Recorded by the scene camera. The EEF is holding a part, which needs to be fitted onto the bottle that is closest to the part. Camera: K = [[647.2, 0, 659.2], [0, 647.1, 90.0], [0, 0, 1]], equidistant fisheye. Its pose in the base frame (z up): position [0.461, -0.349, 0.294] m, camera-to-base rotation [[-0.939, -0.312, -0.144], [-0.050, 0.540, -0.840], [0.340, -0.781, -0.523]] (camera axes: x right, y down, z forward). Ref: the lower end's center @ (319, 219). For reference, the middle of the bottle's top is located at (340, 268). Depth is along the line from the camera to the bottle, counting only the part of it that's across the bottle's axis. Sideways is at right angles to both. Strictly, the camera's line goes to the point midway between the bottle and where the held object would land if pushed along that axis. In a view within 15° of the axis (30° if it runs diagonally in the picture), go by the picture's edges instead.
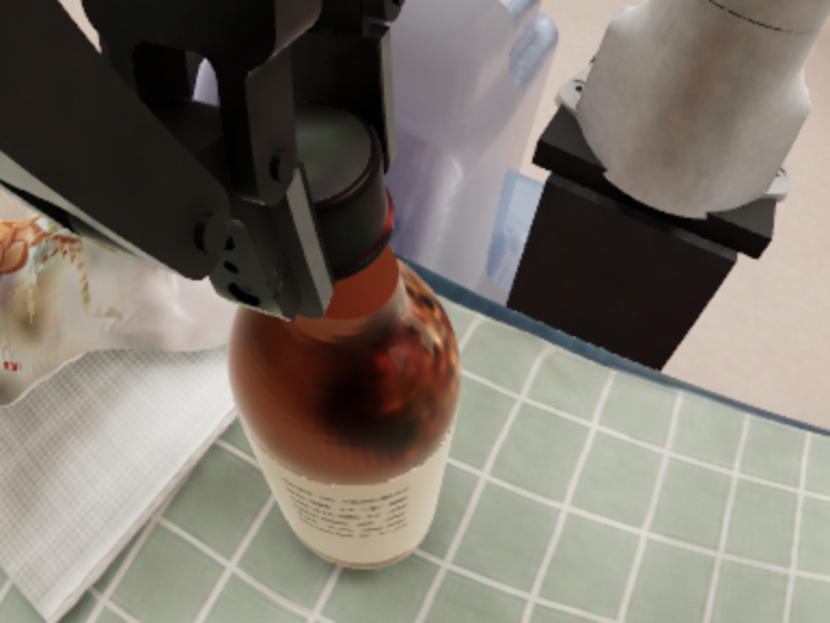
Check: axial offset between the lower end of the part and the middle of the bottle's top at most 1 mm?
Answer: No
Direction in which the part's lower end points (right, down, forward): [-0.23, 0.76, 0.60]
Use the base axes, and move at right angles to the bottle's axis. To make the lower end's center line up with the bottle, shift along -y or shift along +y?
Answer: +y
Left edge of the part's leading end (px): (245, 223)
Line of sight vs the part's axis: 40°
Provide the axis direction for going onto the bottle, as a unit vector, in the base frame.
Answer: [0.00, 0.00, -1.00]
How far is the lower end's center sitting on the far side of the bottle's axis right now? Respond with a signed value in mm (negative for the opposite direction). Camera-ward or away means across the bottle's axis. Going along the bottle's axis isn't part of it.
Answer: 7.2
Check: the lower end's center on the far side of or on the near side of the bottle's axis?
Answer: Far side
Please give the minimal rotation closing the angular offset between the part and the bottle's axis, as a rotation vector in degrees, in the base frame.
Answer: [5, -6, 0]
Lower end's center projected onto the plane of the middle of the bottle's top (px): (319, 241)
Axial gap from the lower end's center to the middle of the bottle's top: 7.6 mm
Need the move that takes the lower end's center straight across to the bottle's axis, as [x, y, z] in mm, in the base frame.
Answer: [-7.0, 4.7, 0.0]
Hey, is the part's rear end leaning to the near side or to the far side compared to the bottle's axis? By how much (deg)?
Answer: Near side, 2°
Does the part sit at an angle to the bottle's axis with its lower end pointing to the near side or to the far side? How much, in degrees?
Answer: Far side, 2°
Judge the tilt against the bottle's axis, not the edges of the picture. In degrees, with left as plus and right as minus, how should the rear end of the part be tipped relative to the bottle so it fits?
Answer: -7°
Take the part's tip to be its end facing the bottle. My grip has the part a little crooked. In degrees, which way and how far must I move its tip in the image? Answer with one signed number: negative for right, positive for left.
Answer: 7°
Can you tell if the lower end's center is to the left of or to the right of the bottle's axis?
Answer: Left
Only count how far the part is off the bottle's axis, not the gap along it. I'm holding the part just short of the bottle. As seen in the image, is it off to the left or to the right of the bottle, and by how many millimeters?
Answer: To the left, 4.4 mm
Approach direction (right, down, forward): [-0.34, 0.78, 0.52]
